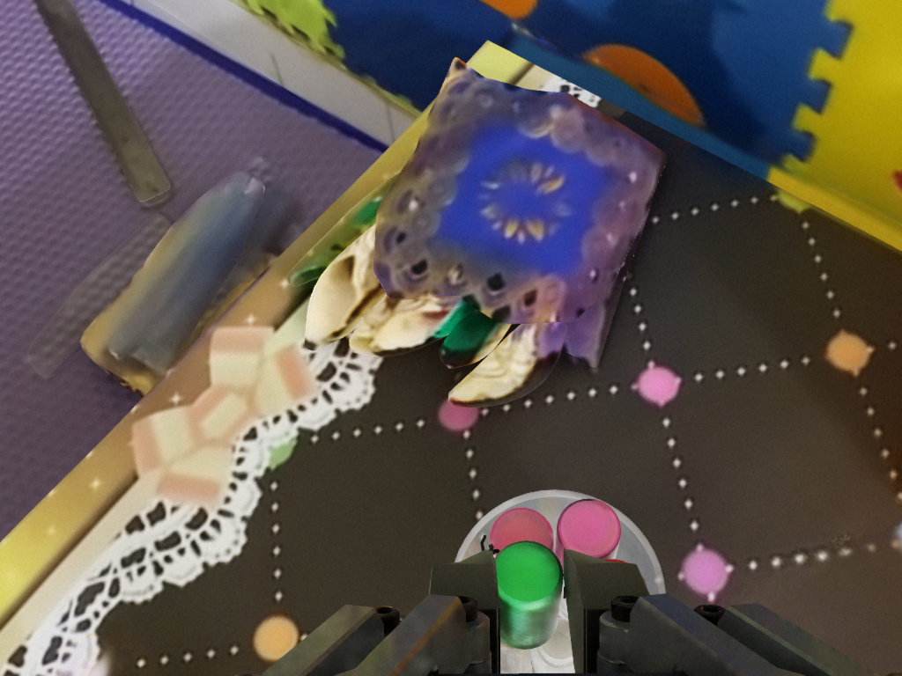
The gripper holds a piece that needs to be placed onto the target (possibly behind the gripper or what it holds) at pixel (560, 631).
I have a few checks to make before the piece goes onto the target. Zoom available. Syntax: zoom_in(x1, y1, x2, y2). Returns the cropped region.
zoom_in(470, 526, 620, 676)
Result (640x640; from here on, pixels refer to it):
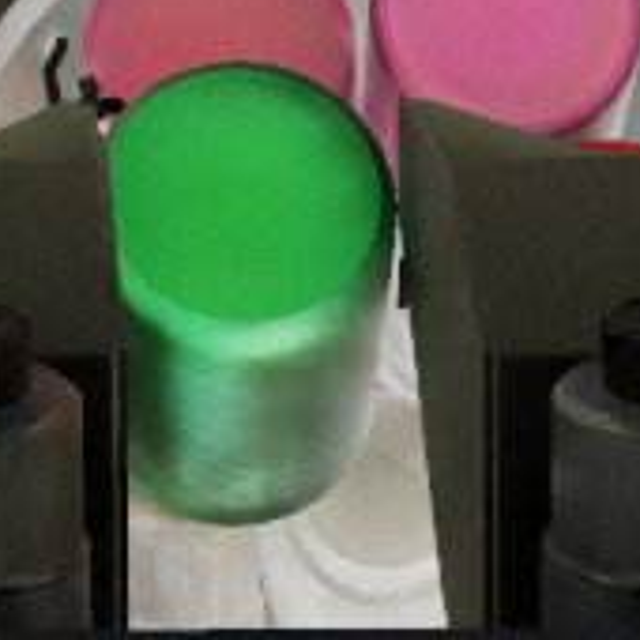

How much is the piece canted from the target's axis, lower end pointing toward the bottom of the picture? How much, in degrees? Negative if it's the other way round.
11

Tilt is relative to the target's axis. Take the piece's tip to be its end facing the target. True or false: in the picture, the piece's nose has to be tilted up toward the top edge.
True

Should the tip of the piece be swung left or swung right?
It should be swung right.

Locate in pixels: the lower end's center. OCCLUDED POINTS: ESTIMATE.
(228, 385)

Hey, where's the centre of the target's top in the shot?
(383, 450)

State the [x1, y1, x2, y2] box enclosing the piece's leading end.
[84, 252, 373, 525]

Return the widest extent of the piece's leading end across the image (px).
292 px

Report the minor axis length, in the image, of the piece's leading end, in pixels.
271 px

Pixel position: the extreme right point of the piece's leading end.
(374, 386)

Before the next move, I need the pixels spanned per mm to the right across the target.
16.9

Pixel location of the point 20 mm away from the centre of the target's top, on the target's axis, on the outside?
(388, 370)

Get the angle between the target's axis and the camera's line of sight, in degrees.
12°

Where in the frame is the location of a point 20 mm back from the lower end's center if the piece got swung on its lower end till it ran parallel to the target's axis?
(220, 294)

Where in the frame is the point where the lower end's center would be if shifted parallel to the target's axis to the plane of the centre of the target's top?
(234, 452)
